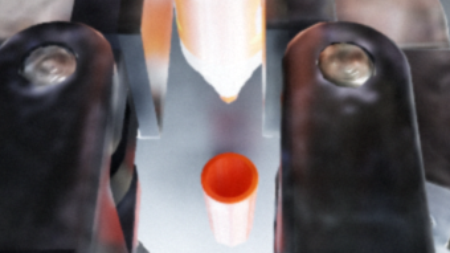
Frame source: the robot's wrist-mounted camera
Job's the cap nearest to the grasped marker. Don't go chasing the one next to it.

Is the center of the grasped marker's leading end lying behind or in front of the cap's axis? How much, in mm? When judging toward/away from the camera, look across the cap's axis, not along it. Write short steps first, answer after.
Leading end at (228, 100), cap at (229, 177)
Gap along the axis ≈ 39.2 mm
Pushed straight in, it lands at (231, 193)
Its miss has a component of 16.7 px toward the viewer
Scale that way ≈ 3.63 px/mm
Offset = 16.7 / 3.63 = 4.6 mm
Answer: in front, 4.6 mm
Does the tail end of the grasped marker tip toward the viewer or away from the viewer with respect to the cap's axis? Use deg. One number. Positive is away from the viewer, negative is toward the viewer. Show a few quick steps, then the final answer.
If it were straight, the grasped marker would be seen about 35° from end-on
It's seen about 25° from end-on
Its tail end leans 35 - 25 = 10° toward the viewer, so its leading end points away from the viewer
Answer: -10
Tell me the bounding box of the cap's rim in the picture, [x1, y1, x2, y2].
[206, 157, 252, 197]
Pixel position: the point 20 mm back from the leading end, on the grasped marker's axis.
(226, 53)
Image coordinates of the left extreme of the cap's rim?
(206, 177)
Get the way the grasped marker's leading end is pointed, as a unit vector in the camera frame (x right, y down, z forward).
[0.04, 0.50, 0.87]
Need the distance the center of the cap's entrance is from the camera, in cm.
19.8 cm
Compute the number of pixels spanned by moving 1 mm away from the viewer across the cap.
3.6
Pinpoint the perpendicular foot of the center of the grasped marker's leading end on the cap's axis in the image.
(226, 82)
